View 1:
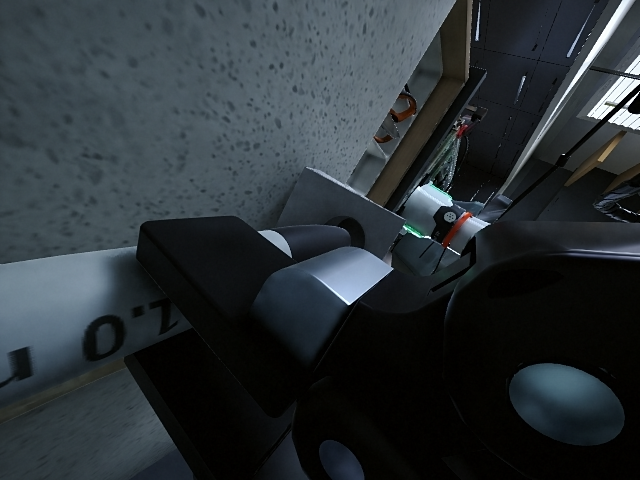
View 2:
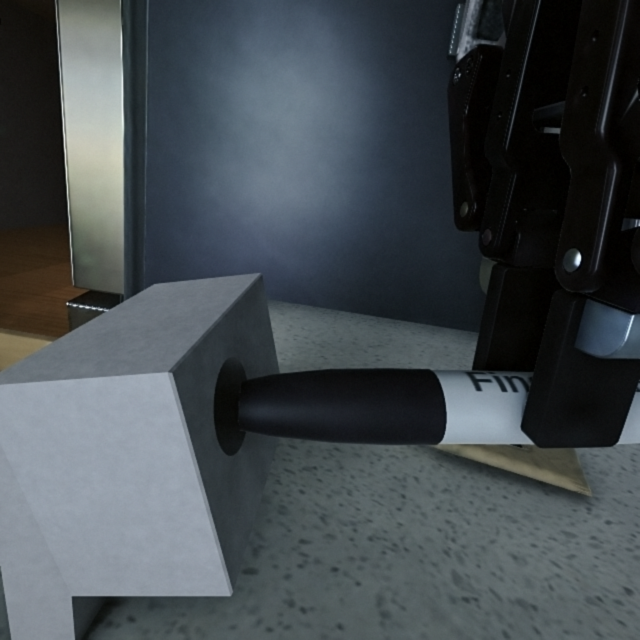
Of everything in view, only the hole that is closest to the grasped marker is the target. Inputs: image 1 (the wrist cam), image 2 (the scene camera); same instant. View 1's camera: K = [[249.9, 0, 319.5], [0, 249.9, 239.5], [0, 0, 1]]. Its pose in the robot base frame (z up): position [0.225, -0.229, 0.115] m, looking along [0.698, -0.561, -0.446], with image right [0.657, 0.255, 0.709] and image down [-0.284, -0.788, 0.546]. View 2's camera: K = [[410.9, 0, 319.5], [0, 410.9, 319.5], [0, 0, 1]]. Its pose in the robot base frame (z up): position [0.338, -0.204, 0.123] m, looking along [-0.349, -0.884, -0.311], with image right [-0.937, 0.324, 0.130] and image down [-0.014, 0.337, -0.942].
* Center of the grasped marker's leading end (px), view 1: (339,241)
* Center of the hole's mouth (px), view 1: (340,241)
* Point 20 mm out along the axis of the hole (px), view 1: (330,245)
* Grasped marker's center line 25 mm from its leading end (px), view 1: (312,249)
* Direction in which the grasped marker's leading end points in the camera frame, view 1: [0.52, -0.13, 0.84]
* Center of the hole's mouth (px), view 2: (233,404)
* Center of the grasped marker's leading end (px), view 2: (240,405)
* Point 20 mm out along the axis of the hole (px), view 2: (308,399)
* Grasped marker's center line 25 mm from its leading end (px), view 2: (335,405)
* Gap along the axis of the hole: 1.9 mm
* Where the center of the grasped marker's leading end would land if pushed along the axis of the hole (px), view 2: (233,405)
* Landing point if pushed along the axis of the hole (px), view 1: (340,240)

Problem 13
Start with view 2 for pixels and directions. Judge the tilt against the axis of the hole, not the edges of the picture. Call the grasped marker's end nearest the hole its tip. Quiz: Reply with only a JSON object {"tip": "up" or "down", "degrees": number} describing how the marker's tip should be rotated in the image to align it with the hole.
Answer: {"tip": "down", "degrees": 4}

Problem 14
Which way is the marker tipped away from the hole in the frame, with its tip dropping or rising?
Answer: rising

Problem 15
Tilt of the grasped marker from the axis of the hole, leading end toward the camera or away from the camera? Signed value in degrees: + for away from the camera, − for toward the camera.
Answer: -14

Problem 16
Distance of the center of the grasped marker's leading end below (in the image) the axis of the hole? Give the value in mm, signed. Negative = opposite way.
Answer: 0.3

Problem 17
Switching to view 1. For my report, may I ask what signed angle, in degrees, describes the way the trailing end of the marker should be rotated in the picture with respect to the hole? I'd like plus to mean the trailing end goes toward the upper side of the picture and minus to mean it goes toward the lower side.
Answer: +4°

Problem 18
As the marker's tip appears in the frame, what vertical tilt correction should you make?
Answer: Tip tilted down
